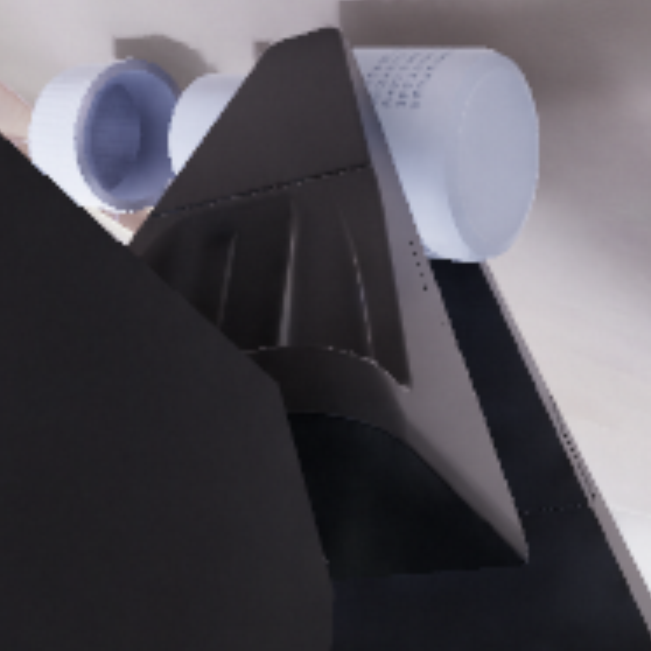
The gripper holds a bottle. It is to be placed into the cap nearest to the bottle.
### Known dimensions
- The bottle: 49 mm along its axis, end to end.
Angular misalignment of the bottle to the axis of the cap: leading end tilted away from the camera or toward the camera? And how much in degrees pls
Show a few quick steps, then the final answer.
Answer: Leading end at (213, 136)
30 mm back along its center line: (377, 147)
If it were straight, that would be at (369, 139)
The difference has a component of 8.4 px away from the camera
At about 4.46 px/mm, that's 8.4 / 4.46 = 1.9 mm
Its rear end leans asin(1.9 / 30) = 4° that way, so its leading end points toward the camera
Answer: 4 degrees toward
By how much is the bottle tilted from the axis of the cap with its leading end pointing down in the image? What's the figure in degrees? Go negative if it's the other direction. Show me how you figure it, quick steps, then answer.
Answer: Leading end at (213, 136)
30 mm back along its center line: (377, 147)
If it were straight, that would be at (369, 139)
The difference has a component of 7.9 px down in the image
At about 7.46 px/mm, that's 7.9 / 7.46 = 1.1 mm
Its rear end leans asin(1.1 / 30) = 2° that way, so its leading end points up in the image
Answer: -2
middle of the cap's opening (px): (135, 134)
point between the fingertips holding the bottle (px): (371, 113)
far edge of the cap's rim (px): (183, 135)
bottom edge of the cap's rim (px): (132, 201)
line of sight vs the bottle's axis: 48 degrees
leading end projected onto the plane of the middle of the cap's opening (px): (135, 134)
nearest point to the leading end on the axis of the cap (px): (212, 136)
